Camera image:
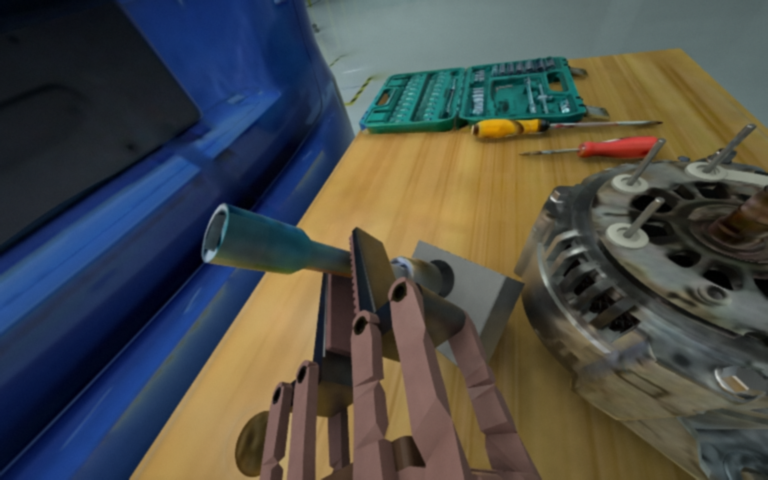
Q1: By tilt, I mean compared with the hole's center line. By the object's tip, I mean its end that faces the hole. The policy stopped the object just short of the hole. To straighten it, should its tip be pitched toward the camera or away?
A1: Its tip should be pitched toward the camera.
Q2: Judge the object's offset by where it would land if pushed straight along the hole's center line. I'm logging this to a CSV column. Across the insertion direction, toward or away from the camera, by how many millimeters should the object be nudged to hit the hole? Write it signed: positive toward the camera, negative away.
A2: 6.7
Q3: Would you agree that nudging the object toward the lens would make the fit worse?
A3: No
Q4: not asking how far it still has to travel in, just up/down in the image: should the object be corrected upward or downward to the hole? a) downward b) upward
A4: b
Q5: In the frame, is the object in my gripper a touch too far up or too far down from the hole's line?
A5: down
